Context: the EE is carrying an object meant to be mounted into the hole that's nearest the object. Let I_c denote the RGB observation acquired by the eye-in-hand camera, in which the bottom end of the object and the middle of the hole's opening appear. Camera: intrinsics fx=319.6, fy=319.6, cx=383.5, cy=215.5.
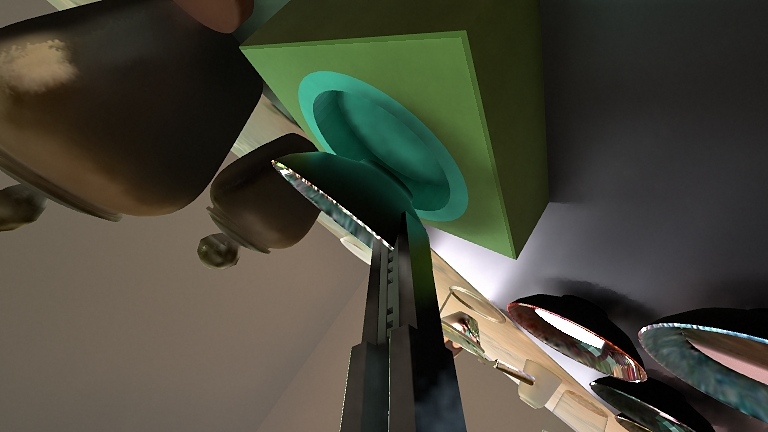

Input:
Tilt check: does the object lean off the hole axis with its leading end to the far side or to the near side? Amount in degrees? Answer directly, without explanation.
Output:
Near side, 7°
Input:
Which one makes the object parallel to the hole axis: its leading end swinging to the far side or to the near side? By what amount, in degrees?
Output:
Far side, 7°
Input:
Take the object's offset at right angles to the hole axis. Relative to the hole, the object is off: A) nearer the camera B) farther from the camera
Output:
B
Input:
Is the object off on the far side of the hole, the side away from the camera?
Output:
Yes
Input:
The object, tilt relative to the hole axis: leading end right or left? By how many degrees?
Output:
Right, 1°
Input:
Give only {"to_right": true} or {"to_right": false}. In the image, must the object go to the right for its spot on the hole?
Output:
{"to_right": false}
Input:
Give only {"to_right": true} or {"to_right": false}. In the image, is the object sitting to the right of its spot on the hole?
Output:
{"to_right": true}
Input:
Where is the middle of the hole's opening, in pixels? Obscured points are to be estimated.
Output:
[378, 159]
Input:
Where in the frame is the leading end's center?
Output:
[387, 180]
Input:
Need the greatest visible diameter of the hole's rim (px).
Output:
169 px
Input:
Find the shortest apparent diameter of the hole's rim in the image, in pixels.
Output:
70 px
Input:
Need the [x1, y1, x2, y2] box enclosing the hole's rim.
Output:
[313, 90, 450, 211]
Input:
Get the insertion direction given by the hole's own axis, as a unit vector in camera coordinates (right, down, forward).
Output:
[0.57, -0.77, 0.28]
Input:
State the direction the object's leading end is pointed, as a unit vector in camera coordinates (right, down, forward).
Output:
[0.61, -0.78, 0.16]
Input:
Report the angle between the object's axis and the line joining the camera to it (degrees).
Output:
76°
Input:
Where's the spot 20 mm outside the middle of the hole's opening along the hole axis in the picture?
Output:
[351, 192]
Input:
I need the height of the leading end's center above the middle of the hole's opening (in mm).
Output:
3.9 mm
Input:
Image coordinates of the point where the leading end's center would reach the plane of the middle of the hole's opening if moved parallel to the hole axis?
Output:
[392, 174]
